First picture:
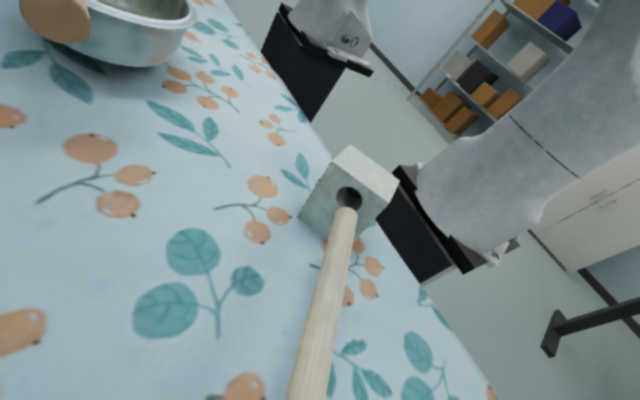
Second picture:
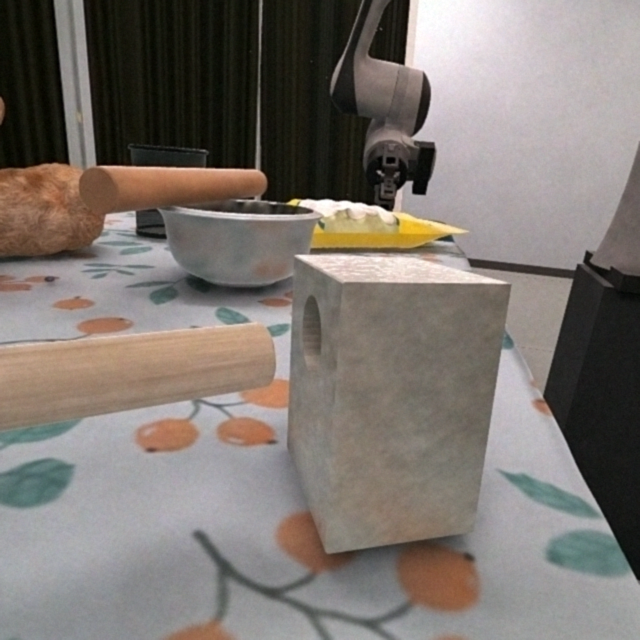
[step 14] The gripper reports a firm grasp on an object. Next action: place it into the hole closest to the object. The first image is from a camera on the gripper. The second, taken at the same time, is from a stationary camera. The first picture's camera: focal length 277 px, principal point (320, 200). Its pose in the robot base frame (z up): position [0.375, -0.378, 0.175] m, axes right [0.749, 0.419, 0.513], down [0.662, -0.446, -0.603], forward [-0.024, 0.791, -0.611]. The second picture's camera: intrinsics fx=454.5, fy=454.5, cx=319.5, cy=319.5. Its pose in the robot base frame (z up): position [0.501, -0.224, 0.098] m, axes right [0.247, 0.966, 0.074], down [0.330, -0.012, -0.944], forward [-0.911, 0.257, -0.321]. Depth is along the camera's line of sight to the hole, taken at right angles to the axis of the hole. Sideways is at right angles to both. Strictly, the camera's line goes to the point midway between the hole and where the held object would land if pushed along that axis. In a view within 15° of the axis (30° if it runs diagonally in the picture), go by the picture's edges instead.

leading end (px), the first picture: (346, 214)
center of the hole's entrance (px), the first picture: (348, 199)
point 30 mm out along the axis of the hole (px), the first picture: (334, 218)
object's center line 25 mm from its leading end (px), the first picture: (341, 237)
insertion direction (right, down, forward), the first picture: [0.42, -0.45, 0.79]
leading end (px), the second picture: (264, 354)
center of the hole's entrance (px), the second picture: (311, 334)
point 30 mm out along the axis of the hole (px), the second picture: (200, 336)
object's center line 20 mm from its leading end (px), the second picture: (186, 364)
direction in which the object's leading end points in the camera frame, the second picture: [0.87, -0.09, 0.48]
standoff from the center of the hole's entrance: 13.8 mm
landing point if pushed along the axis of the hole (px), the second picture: (315, 352)
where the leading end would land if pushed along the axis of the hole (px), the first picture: (352, 206)
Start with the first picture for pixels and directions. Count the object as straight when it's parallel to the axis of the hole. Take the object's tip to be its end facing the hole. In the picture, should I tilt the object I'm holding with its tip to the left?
No
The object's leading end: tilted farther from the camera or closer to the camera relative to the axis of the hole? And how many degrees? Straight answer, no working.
1° closer
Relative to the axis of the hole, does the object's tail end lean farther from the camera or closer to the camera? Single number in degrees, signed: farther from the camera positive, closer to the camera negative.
1
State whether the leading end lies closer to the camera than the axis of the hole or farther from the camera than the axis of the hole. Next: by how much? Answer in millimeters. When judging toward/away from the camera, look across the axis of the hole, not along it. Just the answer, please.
3.6 mm farther
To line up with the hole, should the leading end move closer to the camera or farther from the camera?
closer
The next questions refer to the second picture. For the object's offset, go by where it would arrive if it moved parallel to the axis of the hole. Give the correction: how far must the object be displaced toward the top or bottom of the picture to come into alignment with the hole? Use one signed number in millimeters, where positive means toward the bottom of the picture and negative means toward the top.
-5.0 mm
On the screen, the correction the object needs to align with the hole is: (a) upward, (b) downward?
(a) upward
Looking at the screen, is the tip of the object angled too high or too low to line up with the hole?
Too high
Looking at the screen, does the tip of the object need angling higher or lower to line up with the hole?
Lower
